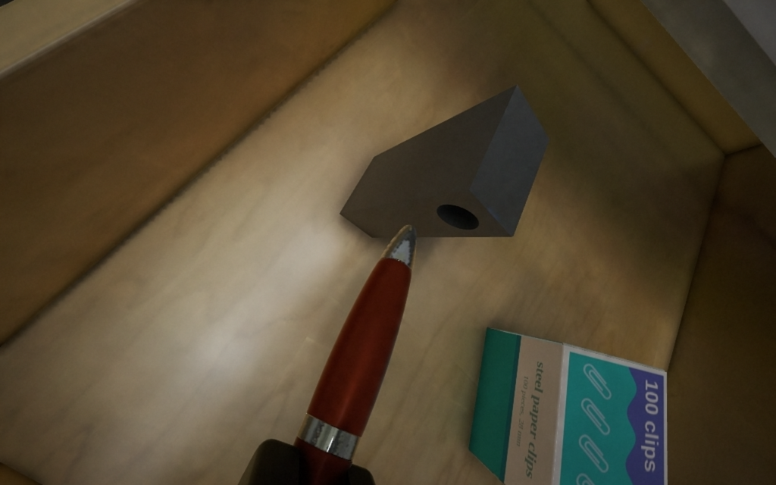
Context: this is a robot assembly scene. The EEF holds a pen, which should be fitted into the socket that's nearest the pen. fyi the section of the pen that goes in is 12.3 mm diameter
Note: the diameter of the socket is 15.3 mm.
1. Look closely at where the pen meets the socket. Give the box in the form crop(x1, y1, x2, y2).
crop(280, 130, 570, 420)
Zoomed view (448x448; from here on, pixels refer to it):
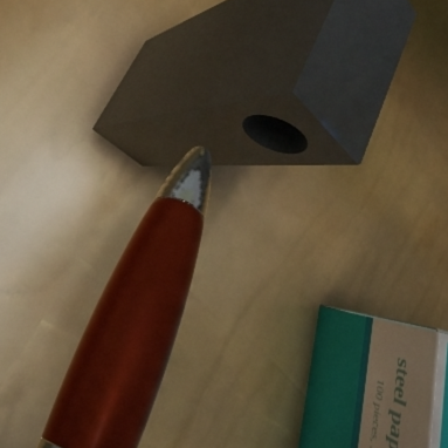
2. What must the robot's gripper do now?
Swing the pen's tail end 5° left and 17° to the far side, pivoting on its leading end. Shift the pen 12.2 mm right and 8.4 mm to the far side. Then guide it straight in.
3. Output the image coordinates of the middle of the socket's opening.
[274, 135]
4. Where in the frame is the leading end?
[201, 151]
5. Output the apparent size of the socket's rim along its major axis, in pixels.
69
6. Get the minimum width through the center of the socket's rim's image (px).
32
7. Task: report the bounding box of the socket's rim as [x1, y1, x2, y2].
[242, 114, 307, 153]
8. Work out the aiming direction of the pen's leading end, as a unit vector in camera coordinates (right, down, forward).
[0.34, -0.76, 0.56]
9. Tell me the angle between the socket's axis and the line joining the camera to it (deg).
63
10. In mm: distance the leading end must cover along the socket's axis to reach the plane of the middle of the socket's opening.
14.3 mm
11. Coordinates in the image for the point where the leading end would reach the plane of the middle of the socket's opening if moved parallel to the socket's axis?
[230, 94]
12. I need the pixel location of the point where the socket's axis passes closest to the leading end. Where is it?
[249, 189]
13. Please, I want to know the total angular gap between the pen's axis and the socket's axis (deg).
18
